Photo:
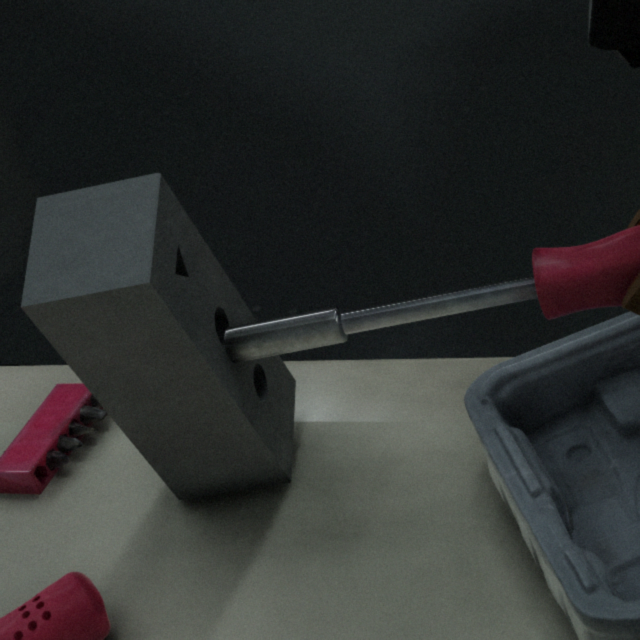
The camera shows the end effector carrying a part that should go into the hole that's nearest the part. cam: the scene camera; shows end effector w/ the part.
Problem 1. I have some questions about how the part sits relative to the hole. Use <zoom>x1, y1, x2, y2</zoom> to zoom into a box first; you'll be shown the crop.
<zoom>160, 240, 360, 440</zoom>
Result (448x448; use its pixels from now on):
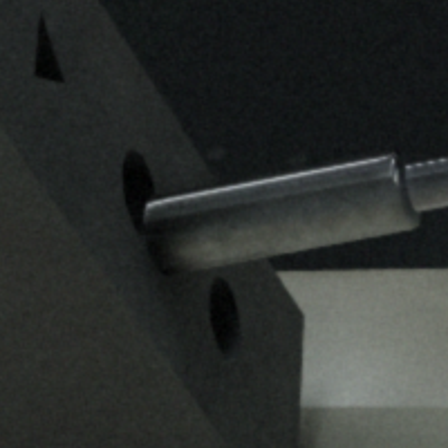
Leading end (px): (157, 236)
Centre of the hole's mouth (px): (139, 193)
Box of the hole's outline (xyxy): [122, 148, 157, 238]
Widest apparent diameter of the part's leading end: 81 px
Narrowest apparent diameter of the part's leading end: 26 px
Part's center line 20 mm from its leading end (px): (308, 207)
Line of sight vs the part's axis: 71.0°
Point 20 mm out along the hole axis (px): (291, 166)
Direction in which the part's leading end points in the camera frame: [-0.94, 0.18, 0.28]
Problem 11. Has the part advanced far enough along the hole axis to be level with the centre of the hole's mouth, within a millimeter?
Yes
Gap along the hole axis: 0 mm
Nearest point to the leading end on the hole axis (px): (141, 193)
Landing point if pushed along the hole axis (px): (156, 236)
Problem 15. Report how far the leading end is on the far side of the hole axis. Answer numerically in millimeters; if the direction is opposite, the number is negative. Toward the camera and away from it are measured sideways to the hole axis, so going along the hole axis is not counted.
3
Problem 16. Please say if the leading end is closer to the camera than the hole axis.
No
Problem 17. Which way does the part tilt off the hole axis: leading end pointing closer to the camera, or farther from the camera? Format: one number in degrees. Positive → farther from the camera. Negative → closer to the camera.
-0.6
